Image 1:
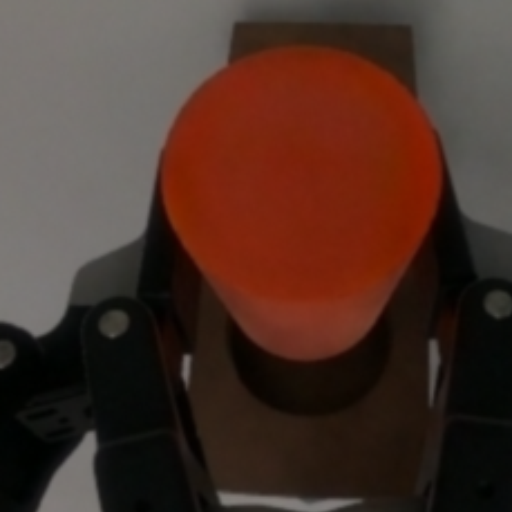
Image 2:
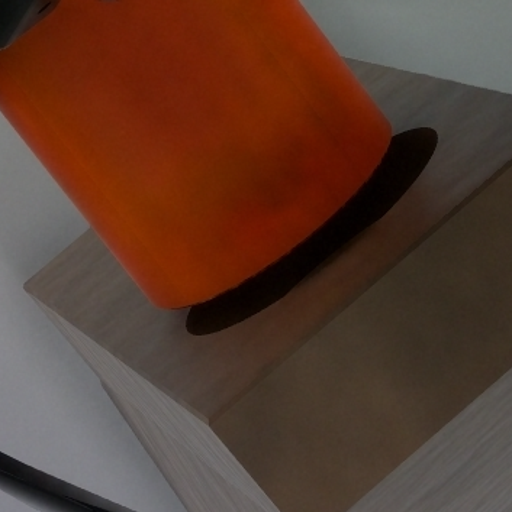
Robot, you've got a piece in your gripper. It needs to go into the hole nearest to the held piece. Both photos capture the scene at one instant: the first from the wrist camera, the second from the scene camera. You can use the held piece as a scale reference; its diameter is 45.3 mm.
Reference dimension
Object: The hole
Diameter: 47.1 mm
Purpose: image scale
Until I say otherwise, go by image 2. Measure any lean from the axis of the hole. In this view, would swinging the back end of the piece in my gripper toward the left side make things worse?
No
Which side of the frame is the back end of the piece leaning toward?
Right
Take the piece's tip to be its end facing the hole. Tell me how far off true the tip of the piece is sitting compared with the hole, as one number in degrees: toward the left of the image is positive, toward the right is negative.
2°
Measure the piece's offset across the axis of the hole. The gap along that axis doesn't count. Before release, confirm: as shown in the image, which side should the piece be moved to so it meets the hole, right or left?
Right
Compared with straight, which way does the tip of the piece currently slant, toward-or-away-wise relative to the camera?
Away from the camera
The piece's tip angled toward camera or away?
away
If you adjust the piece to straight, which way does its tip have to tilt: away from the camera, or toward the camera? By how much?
Toward the camera, 4 degrees
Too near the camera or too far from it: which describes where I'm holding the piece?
Too far from it.
